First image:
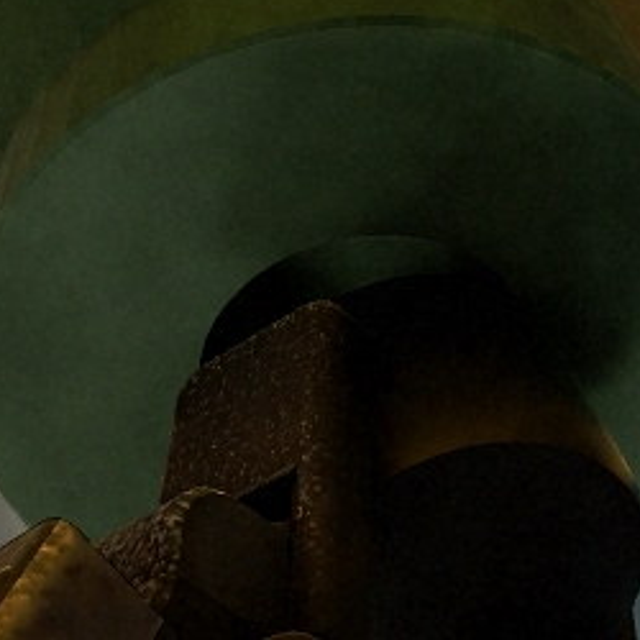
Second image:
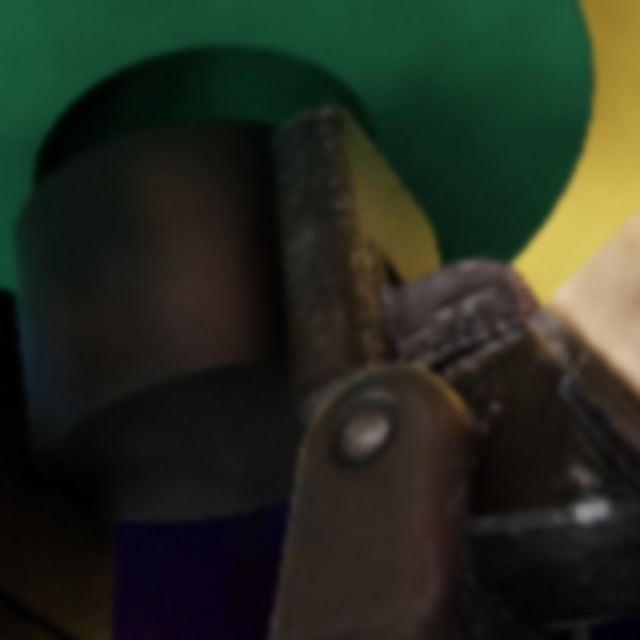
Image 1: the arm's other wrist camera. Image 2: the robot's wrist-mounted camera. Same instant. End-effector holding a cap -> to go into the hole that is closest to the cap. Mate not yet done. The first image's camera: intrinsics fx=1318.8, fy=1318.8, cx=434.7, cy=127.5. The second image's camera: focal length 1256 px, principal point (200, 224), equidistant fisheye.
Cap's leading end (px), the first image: (406, 415)
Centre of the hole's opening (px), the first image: (369, 374)
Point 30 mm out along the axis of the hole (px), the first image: (402, 584)
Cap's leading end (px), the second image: (179, 228)
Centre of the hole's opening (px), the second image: (207, 179)
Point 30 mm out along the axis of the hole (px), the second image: (246, 406)
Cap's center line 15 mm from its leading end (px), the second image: (206, 345)
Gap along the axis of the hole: 3.8 mm
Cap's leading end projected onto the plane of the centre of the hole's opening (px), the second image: (176, 203)
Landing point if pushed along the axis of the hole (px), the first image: (402, 393)
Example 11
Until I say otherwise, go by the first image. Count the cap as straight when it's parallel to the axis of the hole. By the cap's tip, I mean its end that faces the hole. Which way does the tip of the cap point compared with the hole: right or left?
Left
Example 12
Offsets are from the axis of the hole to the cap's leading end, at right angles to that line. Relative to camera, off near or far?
Far
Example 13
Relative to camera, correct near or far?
Near
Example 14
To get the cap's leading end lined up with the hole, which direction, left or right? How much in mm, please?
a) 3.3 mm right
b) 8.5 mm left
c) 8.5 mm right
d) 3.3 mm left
d
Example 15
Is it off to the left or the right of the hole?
right
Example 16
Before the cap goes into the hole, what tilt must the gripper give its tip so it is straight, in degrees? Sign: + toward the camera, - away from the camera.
+4°
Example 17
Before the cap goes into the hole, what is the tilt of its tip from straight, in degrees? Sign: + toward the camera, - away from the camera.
-4°
